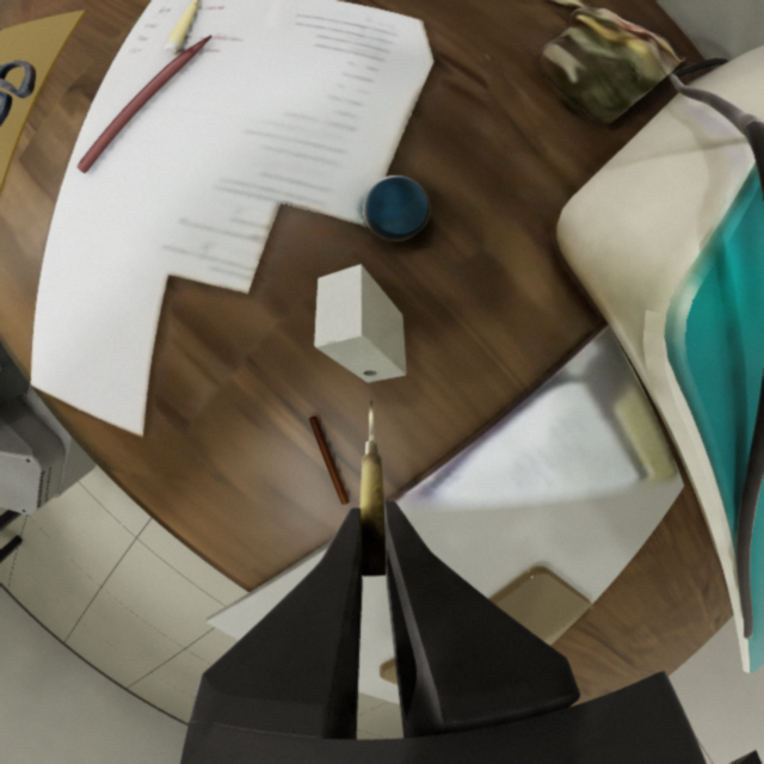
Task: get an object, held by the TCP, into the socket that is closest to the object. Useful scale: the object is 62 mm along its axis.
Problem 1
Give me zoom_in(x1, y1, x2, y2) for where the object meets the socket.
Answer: zoom_in(280, 320, 450, 490)
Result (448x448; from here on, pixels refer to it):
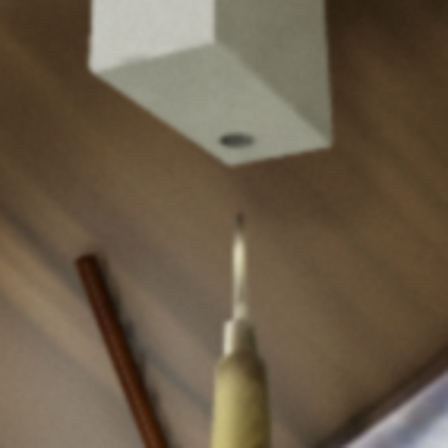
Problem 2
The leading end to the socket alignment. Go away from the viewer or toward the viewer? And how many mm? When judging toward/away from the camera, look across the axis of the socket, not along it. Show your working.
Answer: Leading end at [239, 212], socket at [237, 140]
Gap along the axis ≈ 13.2 mm
Pushed straight in, it lands at [237, 123]
Its miss has a component of 17.8 px toward the viewer
Scale that way ≈ 2.59 px/mm
Offset = 17.8 / 2.59 = 6.9 mm
Answer: away, 6.9 mm
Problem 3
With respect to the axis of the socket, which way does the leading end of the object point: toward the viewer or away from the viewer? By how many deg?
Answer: away, 11°
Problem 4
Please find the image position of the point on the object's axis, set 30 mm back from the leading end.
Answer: [243, 423]
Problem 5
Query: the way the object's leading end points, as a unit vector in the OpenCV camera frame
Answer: [-0.03, -0.85, 0.52]
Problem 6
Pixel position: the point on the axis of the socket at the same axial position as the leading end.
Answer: [239, 226]
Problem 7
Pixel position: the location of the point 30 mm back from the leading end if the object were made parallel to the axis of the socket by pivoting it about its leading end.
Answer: [245, 431]
